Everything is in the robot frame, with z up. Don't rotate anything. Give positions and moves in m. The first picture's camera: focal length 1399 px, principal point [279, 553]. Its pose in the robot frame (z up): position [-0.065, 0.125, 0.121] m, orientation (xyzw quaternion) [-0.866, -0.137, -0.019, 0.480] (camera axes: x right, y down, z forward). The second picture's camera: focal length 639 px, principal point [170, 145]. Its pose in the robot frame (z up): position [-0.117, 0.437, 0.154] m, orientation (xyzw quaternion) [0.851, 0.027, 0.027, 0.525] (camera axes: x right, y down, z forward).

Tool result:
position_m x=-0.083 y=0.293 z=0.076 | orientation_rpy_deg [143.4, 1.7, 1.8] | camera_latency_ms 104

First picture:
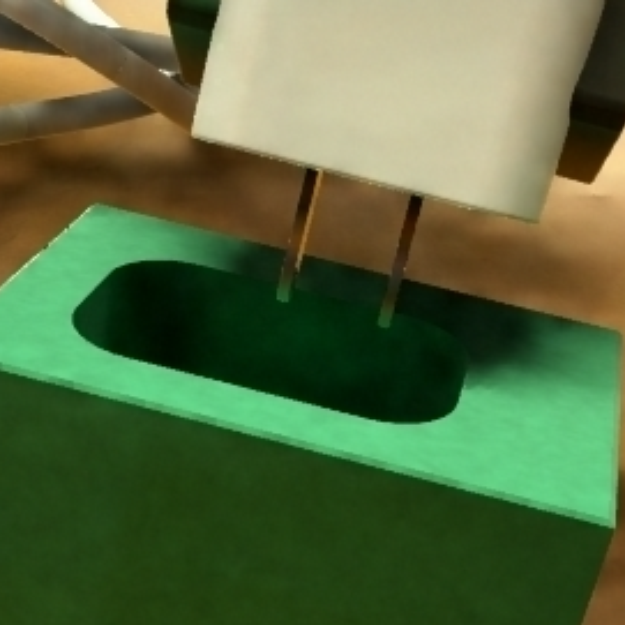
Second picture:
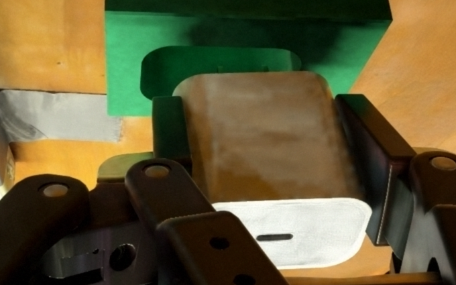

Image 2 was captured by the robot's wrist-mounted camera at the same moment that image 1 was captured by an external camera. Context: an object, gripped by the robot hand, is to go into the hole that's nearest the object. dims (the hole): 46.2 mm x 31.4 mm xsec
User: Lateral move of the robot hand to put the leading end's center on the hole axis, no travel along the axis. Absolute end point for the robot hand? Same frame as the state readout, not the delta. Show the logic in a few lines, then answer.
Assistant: Now at x=-0.083 y=0.293 z=0.076
Move by x=-0.005 y=-0.007 z=0.000
x: -0.083 - 0.005 = -0.088
y: 0.293 - 0.007 = 0.286
z: 0.076 + 0.000 = 0.076
Answer: x=-0.088 y=0.286 z=0.076

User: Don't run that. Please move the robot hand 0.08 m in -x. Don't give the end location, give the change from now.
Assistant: x=-0.080 y=0.000 z=0.000
